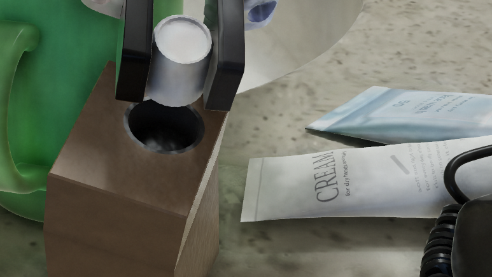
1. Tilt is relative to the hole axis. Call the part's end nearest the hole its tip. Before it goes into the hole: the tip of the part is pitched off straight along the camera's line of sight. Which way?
Away from the lens
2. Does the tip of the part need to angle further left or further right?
Further right
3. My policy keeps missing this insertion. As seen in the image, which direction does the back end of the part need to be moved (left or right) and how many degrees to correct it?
Left, 2 degrees
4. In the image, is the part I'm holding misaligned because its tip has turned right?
No
